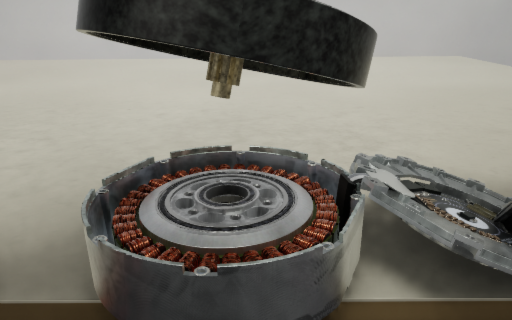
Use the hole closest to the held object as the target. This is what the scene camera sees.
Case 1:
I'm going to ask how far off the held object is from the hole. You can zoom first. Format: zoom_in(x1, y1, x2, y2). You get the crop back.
zoom_in(50, 0, 350, 300)
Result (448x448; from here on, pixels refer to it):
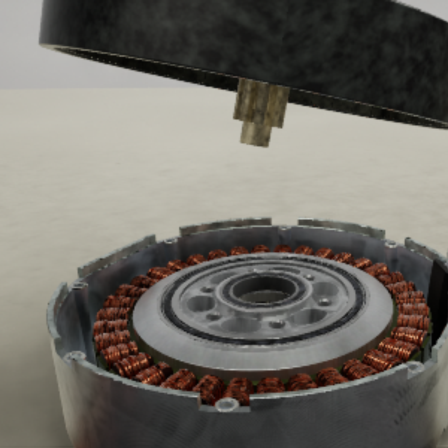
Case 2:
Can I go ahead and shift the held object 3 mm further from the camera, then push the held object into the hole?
Not yet. Swing the held object's top 12 deg to the left and 8 deg nearer to the camera, pivoting on its lower end. Then make that move, and guide it straight in.
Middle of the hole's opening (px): (264, 288)
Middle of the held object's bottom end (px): (254, 144)
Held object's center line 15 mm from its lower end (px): (266, 72)
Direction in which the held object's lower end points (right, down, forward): [-0.19, 0.96, 0.19]
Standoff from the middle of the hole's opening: 35 mm
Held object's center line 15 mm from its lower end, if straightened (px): (251, 71)
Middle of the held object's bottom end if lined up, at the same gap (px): (258, 141)
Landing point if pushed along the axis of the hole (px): (260, 295)
